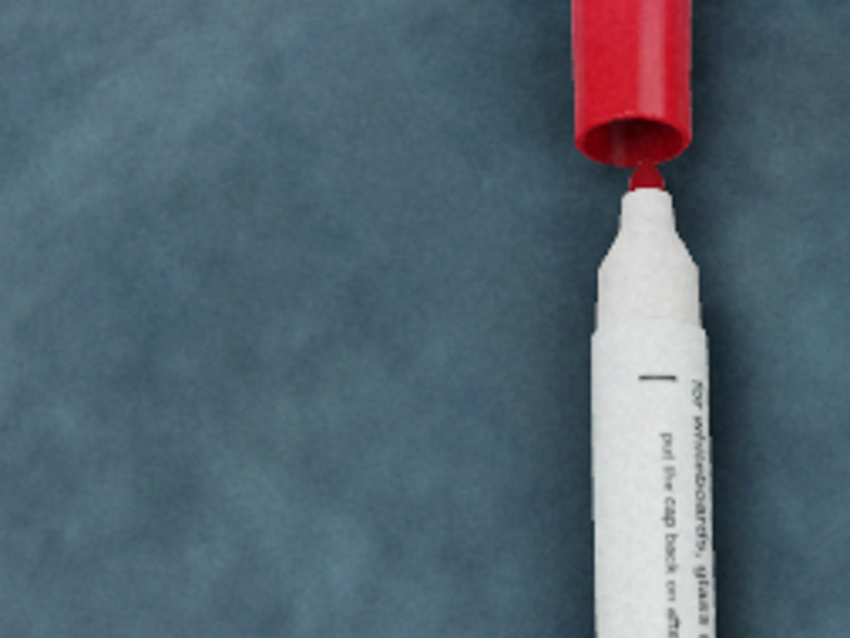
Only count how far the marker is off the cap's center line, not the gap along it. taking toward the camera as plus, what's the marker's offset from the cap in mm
-2 mm
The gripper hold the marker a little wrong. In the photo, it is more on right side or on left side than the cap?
Right side
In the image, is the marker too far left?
No
